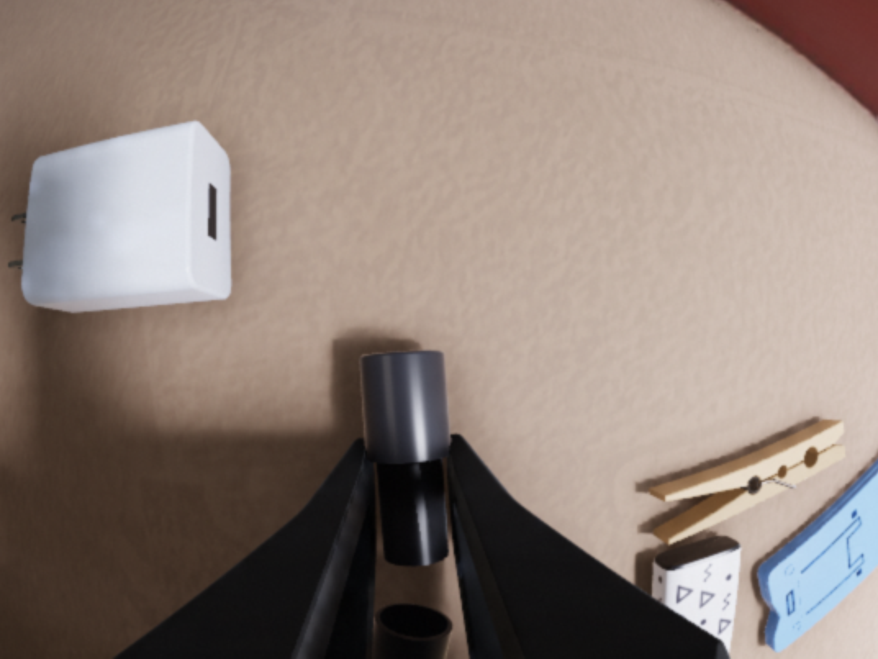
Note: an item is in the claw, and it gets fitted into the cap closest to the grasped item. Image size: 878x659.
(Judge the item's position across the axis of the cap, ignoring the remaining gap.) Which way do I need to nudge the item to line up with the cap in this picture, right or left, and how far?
Right, 2.0 mm
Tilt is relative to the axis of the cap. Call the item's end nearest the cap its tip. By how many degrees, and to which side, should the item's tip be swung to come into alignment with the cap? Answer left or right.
13 degrees, left
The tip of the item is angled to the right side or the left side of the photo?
It is angled to the right side.
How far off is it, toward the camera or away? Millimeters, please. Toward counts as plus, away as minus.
+2.7 mm
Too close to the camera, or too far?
Too close.
